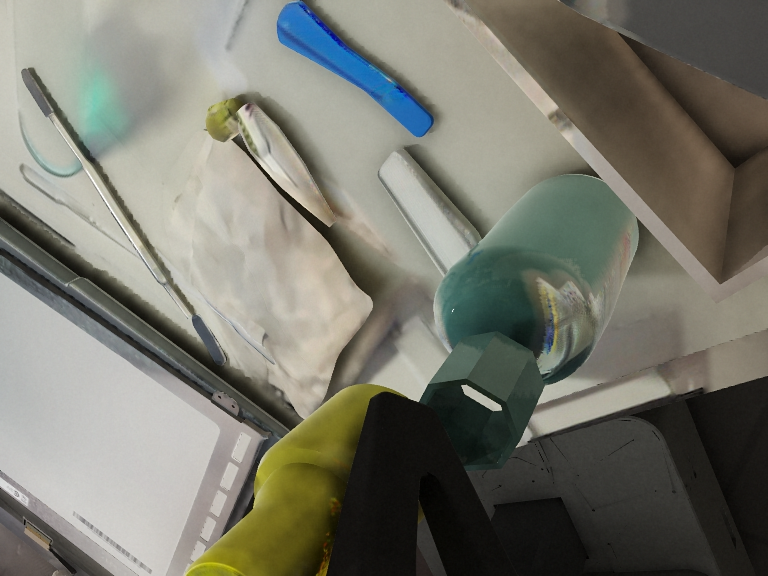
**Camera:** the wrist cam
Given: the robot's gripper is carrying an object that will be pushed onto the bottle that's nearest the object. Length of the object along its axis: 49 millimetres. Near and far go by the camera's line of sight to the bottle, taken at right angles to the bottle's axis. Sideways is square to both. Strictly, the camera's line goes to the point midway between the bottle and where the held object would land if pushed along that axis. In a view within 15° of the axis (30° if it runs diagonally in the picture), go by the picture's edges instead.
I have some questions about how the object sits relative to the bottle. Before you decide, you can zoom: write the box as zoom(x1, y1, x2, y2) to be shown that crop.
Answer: zoom(200, 206, 570, 576)
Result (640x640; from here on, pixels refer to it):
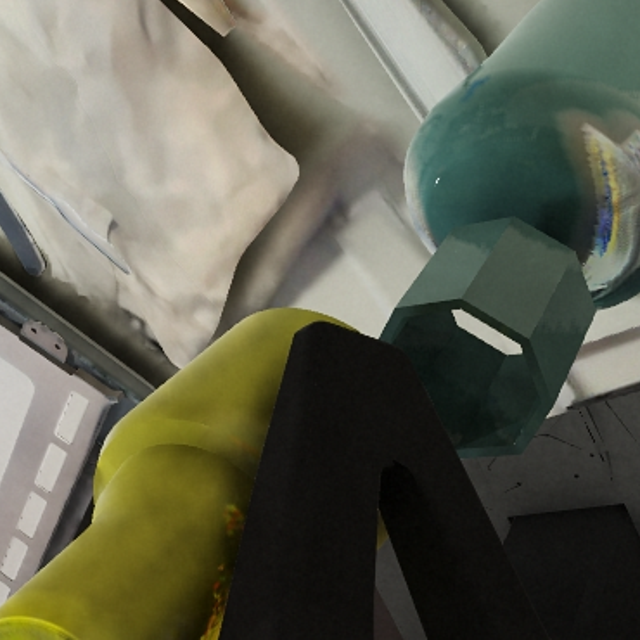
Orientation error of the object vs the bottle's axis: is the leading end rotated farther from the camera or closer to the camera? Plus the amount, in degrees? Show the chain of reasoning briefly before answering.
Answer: If it were straight, the object would be seen about 45° from end-on
It's seen about 42° from end-on
Its tail end leans 45 - 42 = 3° closer to the camera, so its leading end points farther from the camera
Final answer: 3 degrees farther
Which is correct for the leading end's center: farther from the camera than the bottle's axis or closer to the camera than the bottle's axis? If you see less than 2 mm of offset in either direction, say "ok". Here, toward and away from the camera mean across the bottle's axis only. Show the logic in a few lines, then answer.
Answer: Leading end at [321, 416], bottle at [458, 381]
Gap along the axis ≈ 12.9 mm
Pushed straight on, it lands at [363, 357]
Its miss has a component of 33.2 px farther from the camera
Scale that way ≈ 6.17 px/mm
Offset = 33.2 / 6.17 = 5.4 mm
Final answer: Farther
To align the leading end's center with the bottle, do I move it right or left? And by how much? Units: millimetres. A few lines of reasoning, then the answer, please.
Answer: Leading end at [321, 416], bottle at [458, 381]
Gap along the axis ≈ 12.9 mm
Pushed straight on, it lands at [363, 357]
Its miss has a component of 93.0 px left
Scale that way ≈ 8.16 px/mm
Offset = 93.0 / 8.16 = 11.4 mm
Final answer: 11.4 mm right
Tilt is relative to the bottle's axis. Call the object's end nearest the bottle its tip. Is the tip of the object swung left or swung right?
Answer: It's swung right.
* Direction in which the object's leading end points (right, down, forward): [0.48, -0.29, 0.83]
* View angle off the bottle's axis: 40 degrees
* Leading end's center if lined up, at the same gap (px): [422, 444]
